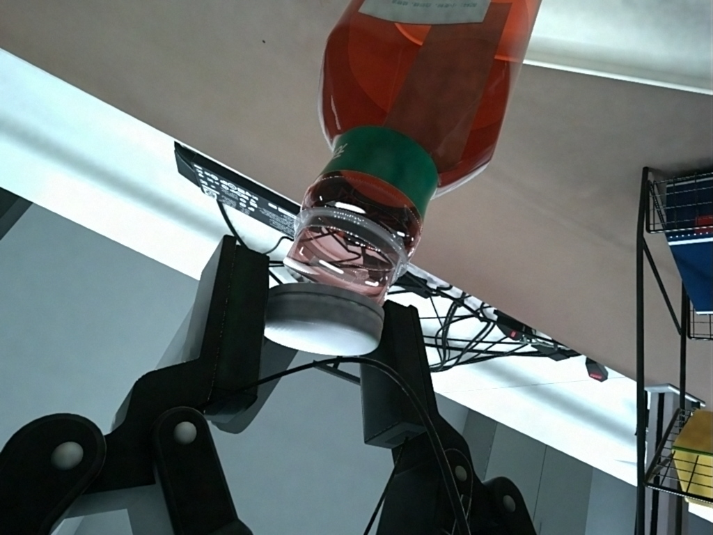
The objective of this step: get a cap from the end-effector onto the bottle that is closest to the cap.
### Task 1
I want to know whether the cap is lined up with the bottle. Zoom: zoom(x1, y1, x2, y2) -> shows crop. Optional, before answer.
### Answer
zoom(240, 200, 430, 390)
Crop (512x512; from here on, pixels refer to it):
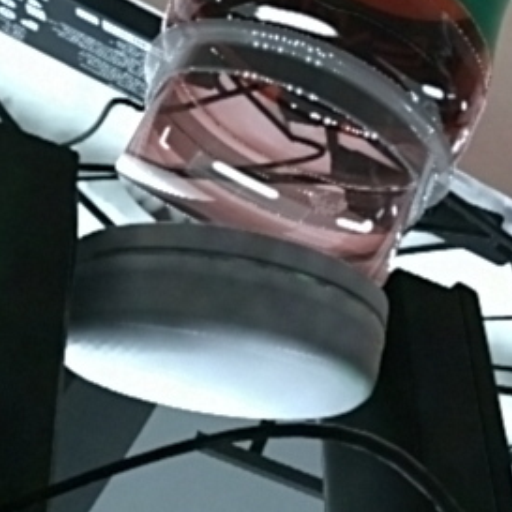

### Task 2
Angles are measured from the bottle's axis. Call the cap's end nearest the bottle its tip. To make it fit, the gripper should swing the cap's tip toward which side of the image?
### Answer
Right

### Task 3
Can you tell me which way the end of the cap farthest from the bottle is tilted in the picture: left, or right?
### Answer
Right

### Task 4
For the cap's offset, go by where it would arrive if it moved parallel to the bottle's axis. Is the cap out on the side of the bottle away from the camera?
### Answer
Yes

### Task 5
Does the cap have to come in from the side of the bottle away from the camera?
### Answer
Yes
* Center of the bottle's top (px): (250, 225)
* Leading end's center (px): (226, 286)
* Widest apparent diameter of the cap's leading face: 325 px
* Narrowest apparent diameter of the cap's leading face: 106 px
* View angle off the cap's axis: 71°
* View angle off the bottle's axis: 70°
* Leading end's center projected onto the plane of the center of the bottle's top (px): (245, 243)
